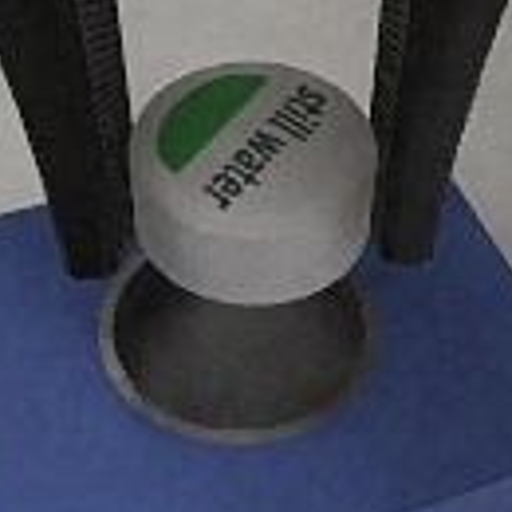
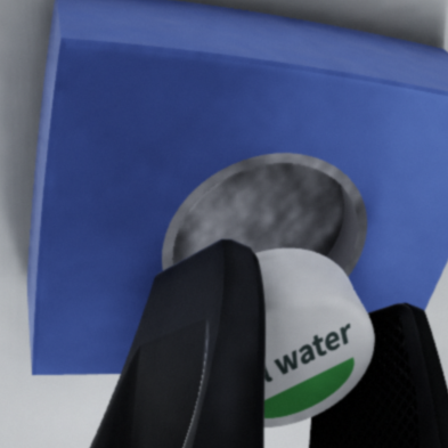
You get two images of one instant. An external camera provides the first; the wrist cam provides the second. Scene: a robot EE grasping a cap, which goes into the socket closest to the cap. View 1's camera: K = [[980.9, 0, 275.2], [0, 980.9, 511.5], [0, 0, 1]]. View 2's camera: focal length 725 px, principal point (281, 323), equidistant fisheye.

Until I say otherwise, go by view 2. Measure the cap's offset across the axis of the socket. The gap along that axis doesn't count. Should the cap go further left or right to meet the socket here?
right
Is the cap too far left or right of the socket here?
left
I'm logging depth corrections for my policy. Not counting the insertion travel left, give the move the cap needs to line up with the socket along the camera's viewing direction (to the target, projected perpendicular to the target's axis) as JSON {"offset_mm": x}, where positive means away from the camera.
{"offset_mm": -1.6}
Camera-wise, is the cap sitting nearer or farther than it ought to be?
farther
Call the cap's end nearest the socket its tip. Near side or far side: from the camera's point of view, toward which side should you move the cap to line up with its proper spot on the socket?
Near side
